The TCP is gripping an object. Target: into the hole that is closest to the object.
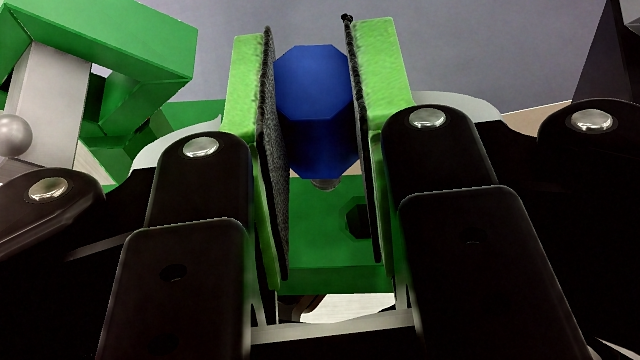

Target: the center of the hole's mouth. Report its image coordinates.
(363, 218)
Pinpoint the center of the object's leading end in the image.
(327, 184)
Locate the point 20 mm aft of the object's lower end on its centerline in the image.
(319, 135)
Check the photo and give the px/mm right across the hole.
4.2
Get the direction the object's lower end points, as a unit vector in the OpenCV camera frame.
[0.08, 0.47, 0.88]
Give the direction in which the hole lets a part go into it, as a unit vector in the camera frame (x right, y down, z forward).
[0.13, 0.44, 0.89]
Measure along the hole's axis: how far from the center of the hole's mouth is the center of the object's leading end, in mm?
20.8 mm
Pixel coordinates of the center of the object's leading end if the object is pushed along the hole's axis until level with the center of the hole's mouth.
(337, 222)
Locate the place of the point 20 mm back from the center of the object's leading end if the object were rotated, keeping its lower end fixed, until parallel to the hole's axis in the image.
(314, 138)
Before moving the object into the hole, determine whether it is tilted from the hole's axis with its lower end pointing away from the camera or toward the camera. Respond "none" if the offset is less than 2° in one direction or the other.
none
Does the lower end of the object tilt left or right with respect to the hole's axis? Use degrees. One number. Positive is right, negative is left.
-3
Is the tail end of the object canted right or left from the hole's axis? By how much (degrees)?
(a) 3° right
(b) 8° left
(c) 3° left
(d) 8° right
a
